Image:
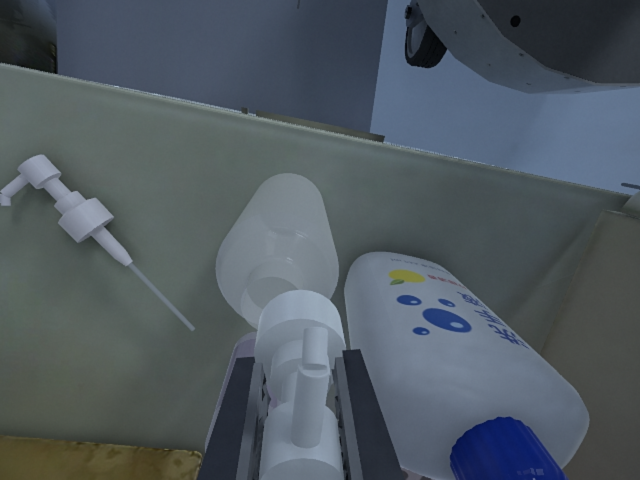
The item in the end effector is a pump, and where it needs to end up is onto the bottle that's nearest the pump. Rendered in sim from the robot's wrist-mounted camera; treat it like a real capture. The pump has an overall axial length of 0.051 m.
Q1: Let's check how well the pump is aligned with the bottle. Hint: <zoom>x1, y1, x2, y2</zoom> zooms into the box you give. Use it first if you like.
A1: <zoom>100, 100, 480, 480</zoom>
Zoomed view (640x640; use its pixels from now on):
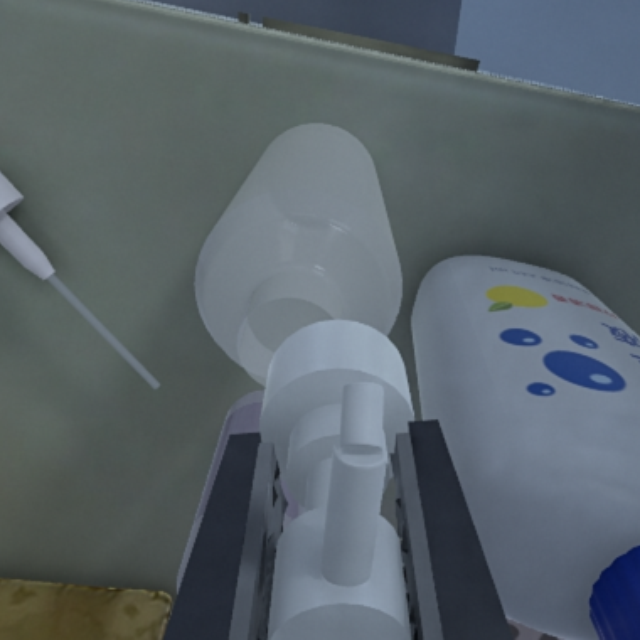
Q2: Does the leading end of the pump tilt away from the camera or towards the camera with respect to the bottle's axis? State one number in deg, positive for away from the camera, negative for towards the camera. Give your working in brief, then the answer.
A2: If it were straight, the pump would be seen about 31° from end-on
It's seen about 32° from end-on
Its back end leans 32 - 31 = 1° away from the camera, so its leading end points towards the camera
=> -1
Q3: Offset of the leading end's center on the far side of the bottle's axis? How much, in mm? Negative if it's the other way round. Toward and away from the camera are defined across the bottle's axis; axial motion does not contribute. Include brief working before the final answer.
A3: Leading end at (337, 379), bottle at (295, 314)
Gap along the axis ≈ 14.7 mm
Pushed straight on, it lands at (337, 341)
Its miss has a component of 23.8 px away from the camera
Scale that way ≈ 4.47 px/mm
Offset = 23.8 / 4.47 = 5.3 mm
=> 5.3
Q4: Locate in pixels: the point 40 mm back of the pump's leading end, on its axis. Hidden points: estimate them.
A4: (341, 561)
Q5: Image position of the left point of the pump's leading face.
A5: (267, 375)
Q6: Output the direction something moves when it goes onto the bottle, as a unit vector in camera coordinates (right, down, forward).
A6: [-0.04, -0.31, 0.95]
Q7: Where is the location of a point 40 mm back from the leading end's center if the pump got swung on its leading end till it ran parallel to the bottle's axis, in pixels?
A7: (334, 555)
